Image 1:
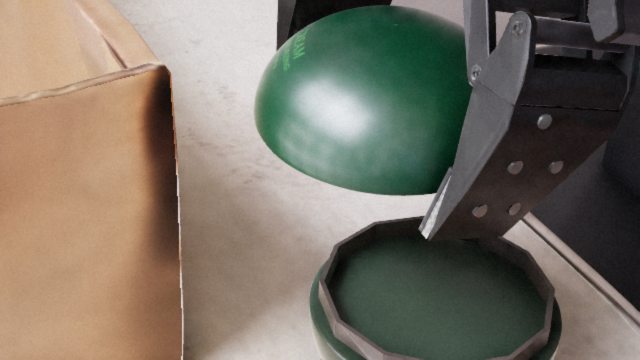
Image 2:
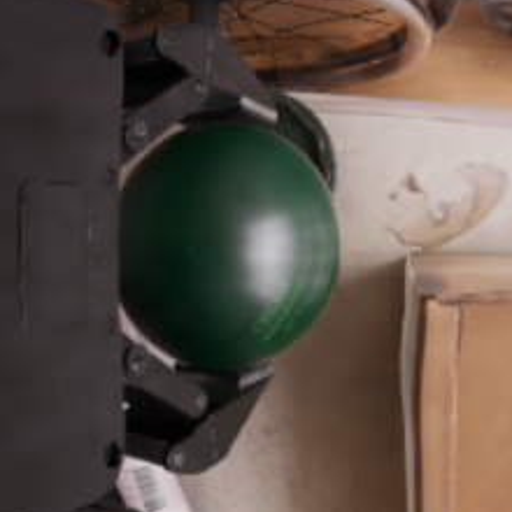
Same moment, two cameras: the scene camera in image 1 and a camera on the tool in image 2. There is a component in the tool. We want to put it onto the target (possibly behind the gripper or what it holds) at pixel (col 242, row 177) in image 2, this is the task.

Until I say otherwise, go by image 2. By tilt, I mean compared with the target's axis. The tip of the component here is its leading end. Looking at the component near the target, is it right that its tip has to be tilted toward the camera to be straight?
Yes
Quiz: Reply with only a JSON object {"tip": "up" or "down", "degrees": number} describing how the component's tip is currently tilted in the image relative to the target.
{"tip": "down", "degrees": 3}
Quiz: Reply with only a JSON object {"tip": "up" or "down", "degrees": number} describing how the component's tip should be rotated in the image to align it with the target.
{"tip": "up", "degrees": 3}
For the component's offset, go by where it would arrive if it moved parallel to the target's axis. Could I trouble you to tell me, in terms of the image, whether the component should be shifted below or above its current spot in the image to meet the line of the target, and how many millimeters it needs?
Above, 23.6 mm
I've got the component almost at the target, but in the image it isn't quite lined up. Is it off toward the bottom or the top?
bottom
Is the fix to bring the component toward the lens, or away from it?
Away from the lens, 7.2 mm.
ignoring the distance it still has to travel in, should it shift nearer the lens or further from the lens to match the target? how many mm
further from the lens, 7.2 mm
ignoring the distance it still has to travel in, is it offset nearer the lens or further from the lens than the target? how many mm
nearer the lens, 7.2 mm
